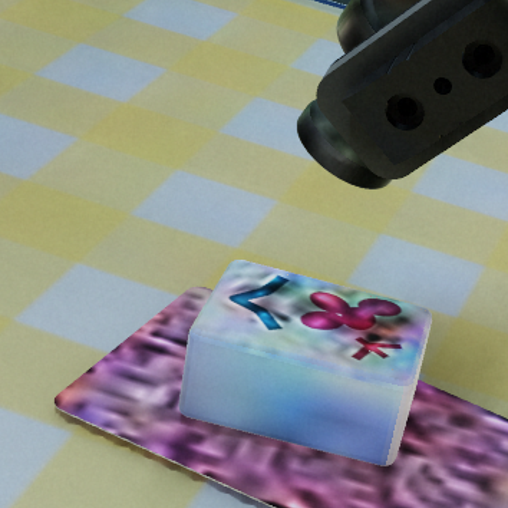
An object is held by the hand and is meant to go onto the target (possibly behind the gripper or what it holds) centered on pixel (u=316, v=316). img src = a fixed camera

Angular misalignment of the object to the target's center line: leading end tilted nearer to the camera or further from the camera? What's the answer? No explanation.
further
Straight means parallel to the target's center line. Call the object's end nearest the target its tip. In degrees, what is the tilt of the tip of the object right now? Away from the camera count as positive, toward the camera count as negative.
+5°
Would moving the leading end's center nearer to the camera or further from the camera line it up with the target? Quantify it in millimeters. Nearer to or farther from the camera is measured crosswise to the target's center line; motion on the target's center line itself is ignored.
8.5 mm nearer
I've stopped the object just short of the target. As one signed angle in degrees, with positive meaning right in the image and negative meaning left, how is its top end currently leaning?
23°
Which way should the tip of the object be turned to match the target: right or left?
Right
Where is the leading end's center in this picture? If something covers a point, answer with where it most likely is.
[342, 151]
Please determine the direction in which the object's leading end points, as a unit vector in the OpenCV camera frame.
[-0.56, 0.65, 0.52]
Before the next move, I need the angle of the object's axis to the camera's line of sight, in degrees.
62
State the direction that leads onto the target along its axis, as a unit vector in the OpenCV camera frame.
[-0.20, 0.83, 0.52]
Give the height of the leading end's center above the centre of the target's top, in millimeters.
31.2
